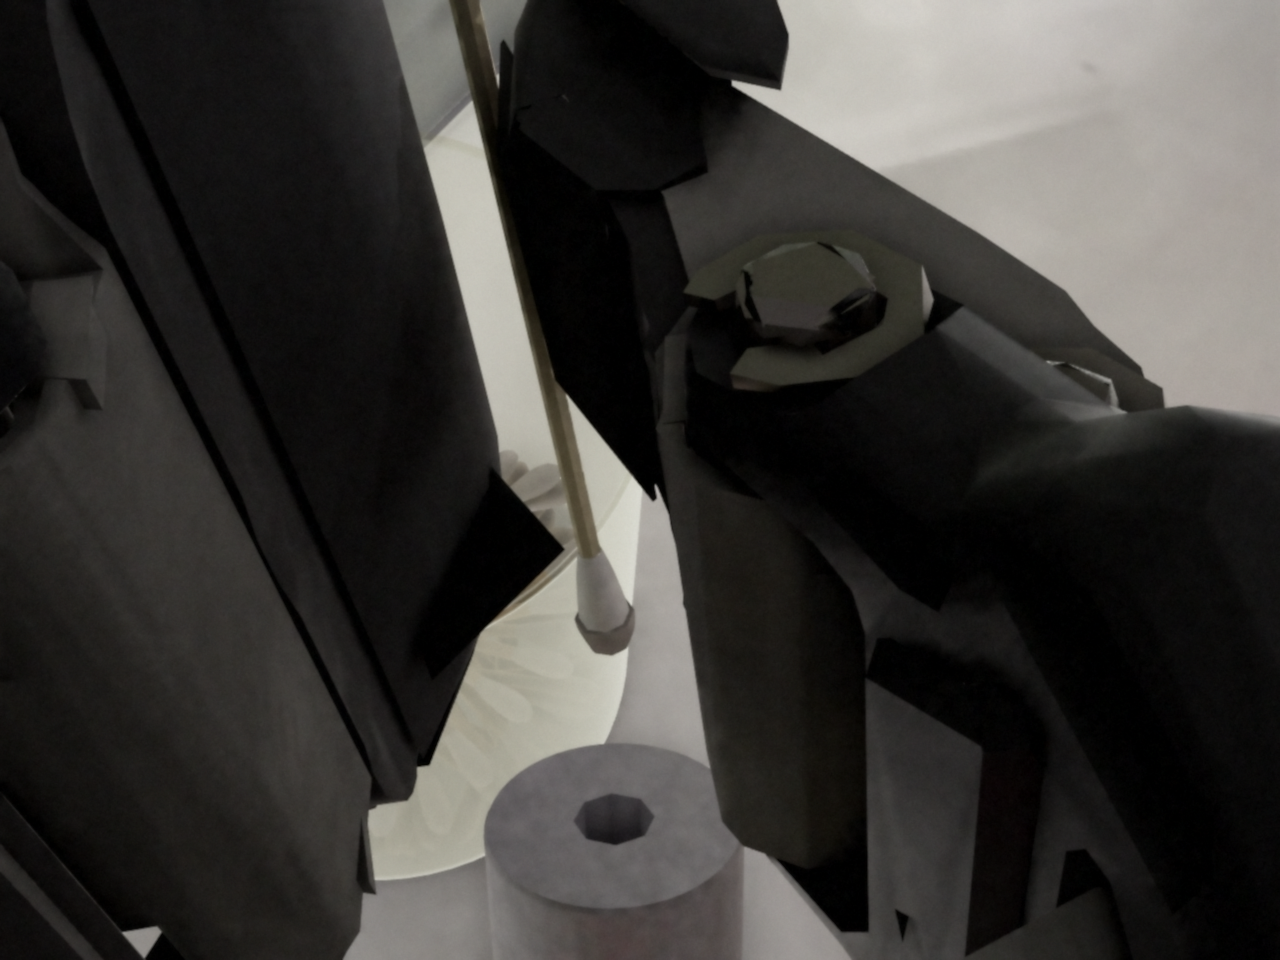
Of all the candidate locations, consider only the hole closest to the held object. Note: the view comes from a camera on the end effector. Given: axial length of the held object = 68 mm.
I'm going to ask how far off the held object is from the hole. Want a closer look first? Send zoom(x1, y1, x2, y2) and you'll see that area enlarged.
zoom(320, 200, 1080, 960)
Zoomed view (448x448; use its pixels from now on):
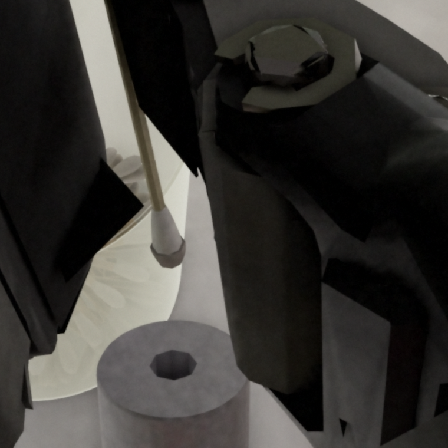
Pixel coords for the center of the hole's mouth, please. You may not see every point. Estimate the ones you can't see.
(173, 364)
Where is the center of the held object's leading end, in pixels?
(172, 263)
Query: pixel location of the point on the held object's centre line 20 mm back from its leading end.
(151, 172)
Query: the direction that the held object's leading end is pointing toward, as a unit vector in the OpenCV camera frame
[0.14, 0.76, 0.64]
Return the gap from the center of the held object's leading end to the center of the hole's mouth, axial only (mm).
24.0
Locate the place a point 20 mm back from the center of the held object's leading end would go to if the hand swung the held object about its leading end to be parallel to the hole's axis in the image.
(168, 152)
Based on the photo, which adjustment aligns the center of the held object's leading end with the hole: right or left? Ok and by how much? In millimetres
0.3 mm left
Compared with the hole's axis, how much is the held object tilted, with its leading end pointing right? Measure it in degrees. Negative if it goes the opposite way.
7.7
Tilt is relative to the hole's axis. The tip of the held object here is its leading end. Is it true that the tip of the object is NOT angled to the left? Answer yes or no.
yes
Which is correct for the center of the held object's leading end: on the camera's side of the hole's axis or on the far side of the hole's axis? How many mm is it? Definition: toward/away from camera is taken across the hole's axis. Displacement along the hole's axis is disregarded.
4.2 mm to the camera's side
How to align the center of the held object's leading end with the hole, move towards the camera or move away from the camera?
Away
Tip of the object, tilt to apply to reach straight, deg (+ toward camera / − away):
15.4°
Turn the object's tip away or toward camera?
toward
